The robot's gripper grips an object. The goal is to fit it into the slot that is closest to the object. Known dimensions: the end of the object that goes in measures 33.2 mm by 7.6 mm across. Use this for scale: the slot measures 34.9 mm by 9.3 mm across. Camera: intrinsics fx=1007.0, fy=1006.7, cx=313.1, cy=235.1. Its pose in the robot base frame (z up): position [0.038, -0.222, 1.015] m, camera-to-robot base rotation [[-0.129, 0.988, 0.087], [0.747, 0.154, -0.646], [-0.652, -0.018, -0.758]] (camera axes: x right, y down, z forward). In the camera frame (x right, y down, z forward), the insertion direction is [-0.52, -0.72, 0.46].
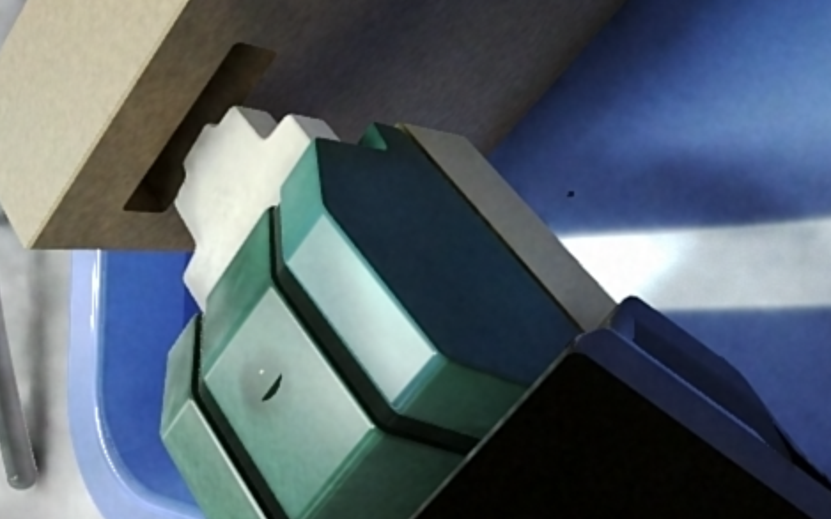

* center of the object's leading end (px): (211, 145)
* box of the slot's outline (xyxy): [120, 41, 278, 213]
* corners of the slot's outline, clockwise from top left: (235, 41), (278, 52), (164, 213), (120, 210)
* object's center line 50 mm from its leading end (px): (379, 385)
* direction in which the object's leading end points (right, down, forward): [-0.50, -0.68, 0.54]
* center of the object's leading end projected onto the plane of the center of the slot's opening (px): (207, 139)

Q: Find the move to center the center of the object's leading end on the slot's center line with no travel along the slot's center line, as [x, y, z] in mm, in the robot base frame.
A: [-0.8, 0.6, 2.8]

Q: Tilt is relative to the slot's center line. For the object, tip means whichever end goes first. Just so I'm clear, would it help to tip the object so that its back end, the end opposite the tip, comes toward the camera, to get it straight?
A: No

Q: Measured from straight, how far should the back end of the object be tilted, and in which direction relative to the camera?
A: 5°, away from the camera

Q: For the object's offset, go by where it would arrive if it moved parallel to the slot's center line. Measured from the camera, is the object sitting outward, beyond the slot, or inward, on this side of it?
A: Outward

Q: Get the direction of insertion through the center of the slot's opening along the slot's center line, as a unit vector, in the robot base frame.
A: [-0.61, -0.79, 0.00]

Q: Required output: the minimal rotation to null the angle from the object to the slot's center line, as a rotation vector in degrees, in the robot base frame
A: [-3, 3, -3]

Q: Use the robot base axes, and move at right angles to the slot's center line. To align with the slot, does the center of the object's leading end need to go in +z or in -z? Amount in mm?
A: +z, 2.8 mm

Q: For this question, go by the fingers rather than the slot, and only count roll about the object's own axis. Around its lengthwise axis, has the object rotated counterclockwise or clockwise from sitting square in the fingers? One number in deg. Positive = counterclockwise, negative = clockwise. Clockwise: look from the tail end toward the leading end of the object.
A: 0

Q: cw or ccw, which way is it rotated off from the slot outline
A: ccw

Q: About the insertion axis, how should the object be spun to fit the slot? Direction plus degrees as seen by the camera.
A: CW 2°

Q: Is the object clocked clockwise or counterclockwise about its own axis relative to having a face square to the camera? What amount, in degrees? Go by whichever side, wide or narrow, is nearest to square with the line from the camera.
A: counterclockwise, 34°
